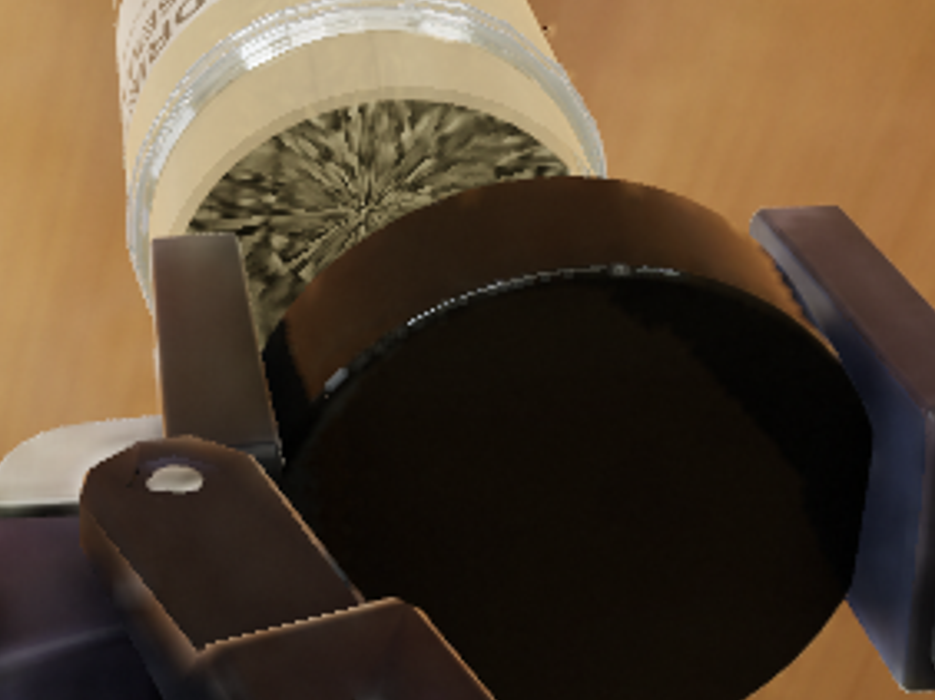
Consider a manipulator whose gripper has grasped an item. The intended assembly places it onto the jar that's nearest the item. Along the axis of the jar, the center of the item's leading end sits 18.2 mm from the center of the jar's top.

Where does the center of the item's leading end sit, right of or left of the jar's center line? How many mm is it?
right, 7 mm

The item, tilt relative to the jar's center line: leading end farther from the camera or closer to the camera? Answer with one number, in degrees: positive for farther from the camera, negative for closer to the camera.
-1

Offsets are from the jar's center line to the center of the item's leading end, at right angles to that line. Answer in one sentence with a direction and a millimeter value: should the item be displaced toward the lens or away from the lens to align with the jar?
It should be displaced 3 mm toward the lens.

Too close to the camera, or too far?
Too far.
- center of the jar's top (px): [389, 296]
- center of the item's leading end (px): [530, 429]
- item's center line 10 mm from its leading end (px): [562, 514]
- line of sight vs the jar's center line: 34°
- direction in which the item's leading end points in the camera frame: [-0.06, -0.44, 0.89]
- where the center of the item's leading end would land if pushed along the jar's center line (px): [484, 300]
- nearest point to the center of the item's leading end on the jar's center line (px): [425, 426]
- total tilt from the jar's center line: 1°
